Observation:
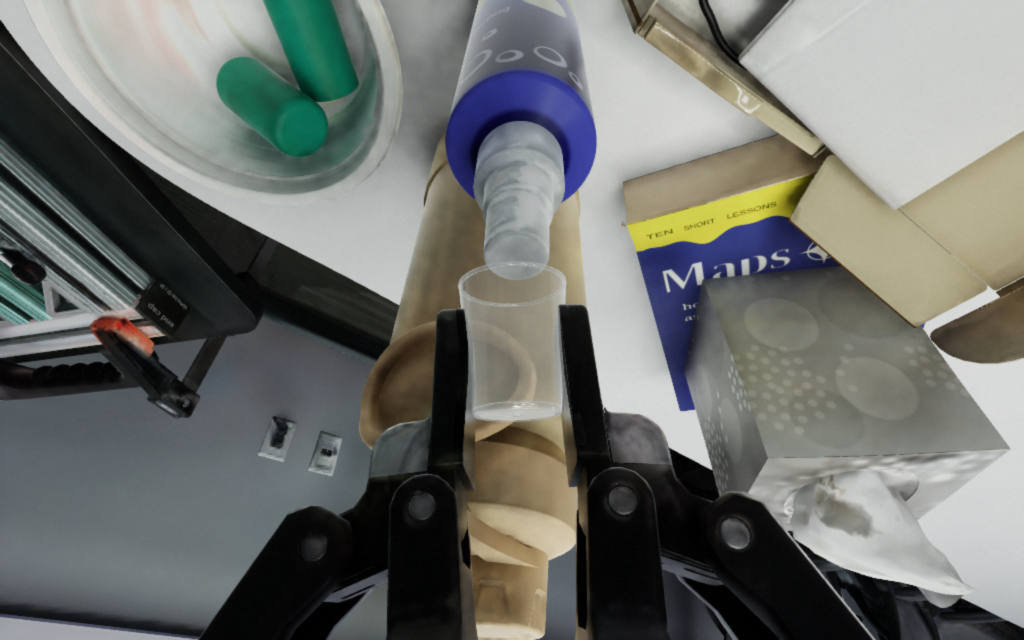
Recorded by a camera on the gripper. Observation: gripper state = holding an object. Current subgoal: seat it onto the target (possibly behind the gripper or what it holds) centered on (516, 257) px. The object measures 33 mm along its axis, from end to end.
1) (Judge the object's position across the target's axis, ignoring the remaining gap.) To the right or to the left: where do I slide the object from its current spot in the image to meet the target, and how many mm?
To the right, 0.7 mm
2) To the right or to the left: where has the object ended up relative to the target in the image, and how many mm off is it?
To the left, 0.7 mm
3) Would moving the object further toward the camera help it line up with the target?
Yes
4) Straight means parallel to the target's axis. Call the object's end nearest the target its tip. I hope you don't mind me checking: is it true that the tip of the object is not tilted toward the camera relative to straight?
No
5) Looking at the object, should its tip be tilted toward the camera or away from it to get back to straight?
away
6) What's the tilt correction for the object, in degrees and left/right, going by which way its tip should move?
4° right
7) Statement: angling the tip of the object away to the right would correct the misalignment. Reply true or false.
true
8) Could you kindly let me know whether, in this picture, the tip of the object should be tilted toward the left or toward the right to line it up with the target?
The tip should be tilted toward the right.
